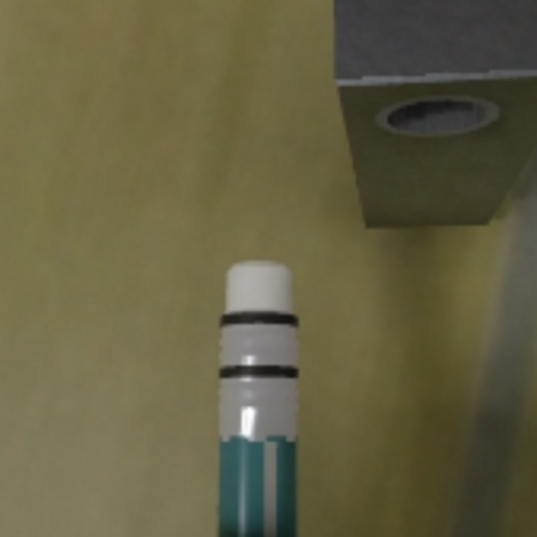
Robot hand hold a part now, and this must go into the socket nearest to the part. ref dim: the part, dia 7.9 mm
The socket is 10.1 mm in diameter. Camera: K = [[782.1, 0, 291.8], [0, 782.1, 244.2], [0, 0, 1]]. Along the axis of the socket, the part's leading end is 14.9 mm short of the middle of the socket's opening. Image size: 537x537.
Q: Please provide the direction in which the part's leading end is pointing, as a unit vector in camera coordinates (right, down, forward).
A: [0.00, -0.97, 0.23]
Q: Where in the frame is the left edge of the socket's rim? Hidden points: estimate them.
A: (386, 118)
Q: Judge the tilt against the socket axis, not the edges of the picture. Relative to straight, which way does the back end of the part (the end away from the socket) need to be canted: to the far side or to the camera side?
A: Far side
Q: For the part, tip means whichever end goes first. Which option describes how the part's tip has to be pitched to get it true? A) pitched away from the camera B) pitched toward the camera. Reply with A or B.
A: B
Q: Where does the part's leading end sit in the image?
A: (259, 266)
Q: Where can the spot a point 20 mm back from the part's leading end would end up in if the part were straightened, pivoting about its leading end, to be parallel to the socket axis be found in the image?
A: (258, 466)
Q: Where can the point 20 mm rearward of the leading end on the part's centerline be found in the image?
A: (257, 467)
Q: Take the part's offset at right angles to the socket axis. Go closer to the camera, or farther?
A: Closer.
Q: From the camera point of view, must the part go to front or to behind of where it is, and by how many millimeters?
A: To front, 2.1 mm
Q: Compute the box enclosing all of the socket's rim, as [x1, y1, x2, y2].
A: [387, 100, 488, 132]
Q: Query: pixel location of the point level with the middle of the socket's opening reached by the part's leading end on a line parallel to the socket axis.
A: (260, 128)
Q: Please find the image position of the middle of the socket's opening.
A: (436, 117)
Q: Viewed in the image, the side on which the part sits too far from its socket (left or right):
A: Left
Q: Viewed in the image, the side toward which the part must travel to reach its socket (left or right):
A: Right
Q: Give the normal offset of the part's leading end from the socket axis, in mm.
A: 18.5 mm
